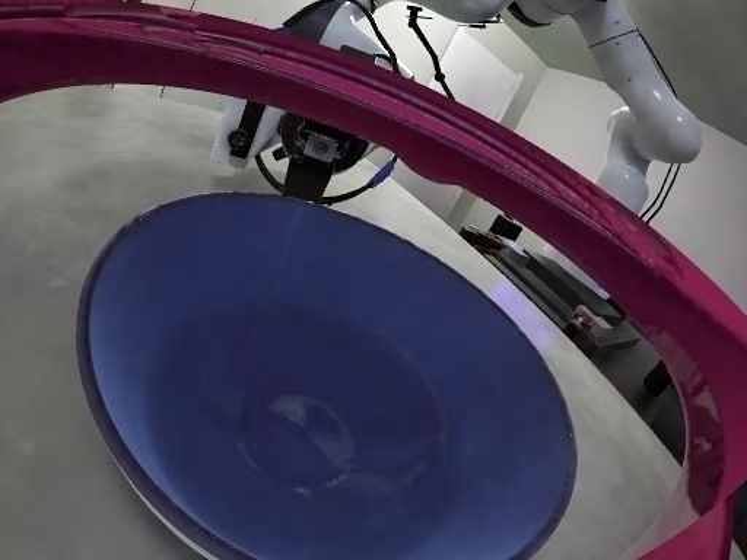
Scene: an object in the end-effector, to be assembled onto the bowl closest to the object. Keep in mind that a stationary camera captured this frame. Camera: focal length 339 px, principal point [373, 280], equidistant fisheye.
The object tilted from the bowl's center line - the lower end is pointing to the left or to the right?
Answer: Right
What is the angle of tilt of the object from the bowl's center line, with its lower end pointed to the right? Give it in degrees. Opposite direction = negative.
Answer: 2
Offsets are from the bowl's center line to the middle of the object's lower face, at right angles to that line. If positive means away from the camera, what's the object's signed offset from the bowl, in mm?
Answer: -5.4 mm
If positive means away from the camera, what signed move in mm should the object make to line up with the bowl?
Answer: +5.4 mm
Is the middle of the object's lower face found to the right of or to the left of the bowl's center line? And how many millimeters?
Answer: Left, 20.2 mm
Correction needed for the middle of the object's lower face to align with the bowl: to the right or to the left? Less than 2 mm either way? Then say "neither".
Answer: Right
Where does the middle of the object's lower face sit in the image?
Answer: [344, 186]
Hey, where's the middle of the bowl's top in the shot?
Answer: [373, 307]
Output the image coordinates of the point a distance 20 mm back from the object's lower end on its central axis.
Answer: [379, 107]
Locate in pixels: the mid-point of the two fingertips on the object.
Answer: [327, 122]
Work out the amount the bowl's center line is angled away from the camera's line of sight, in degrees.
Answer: 60 deg
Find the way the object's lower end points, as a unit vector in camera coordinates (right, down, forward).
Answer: [-0.40, 0.81, 0.43]
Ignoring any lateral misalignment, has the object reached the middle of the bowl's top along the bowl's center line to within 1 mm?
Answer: No
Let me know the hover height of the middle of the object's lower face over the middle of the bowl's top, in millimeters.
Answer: 28.8 mm
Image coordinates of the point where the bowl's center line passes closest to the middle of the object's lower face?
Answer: [422, 219]
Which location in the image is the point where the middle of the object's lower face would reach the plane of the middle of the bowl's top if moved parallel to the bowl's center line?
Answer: [303, 284]
